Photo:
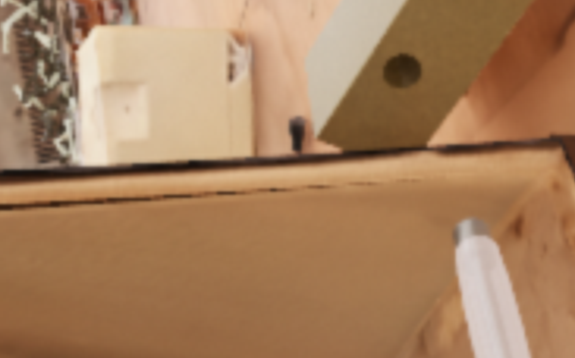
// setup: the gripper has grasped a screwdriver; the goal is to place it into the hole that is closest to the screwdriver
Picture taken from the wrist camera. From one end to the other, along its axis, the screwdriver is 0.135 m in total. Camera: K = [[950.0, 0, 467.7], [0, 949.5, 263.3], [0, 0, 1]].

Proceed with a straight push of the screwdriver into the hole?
No. Shift the screwdriver 5.8 mm left. Then slide it straight in.
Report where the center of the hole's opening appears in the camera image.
[402, 71]
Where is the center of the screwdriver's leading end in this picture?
[471, 231]
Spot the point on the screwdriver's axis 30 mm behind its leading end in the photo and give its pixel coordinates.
[494, 322]
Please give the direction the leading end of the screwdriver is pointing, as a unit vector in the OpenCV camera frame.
[-0.16, -0.65, 0.74]
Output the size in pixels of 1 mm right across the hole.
3.5
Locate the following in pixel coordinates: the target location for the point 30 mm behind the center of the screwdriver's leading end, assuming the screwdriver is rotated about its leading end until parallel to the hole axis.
[498, 324]
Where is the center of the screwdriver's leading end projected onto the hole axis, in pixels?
[446, 238]
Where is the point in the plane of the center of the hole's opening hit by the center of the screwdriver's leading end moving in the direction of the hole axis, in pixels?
[421, 66]
